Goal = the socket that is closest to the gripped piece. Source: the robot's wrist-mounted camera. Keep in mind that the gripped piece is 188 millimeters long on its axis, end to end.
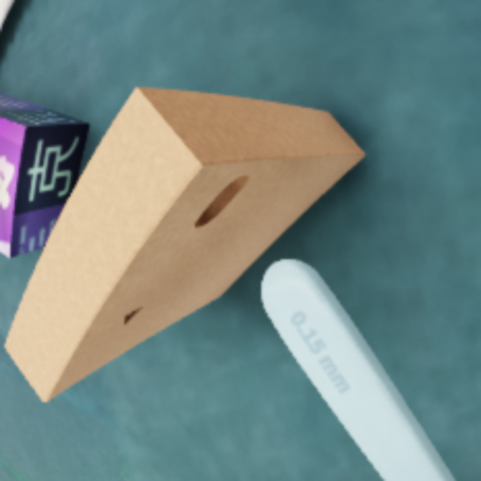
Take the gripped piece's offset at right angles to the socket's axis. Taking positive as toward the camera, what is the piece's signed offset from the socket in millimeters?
-7.1 mm

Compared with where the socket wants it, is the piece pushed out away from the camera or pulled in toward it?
Pushed out

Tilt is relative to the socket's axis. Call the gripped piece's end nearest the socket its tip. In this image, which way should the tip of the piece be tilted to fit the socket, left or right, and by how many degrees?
Left, 7 degrees

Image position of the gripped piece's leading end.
(273, 263)

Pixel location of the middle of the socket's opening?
(221, 201)

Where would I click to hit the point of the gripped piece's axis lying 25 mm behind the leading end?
(335, 359)

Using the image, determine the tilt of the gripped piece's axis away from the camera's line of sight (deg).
83

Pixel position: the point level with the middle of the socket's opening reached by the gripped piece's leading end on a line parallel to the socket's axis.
(227, 208)

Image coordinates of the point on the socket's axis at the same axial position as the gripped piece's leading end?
(270, 260)

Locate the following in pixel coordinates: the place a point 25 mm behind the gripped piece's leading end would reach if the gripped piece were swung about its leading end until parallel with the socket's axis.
(346, 351)
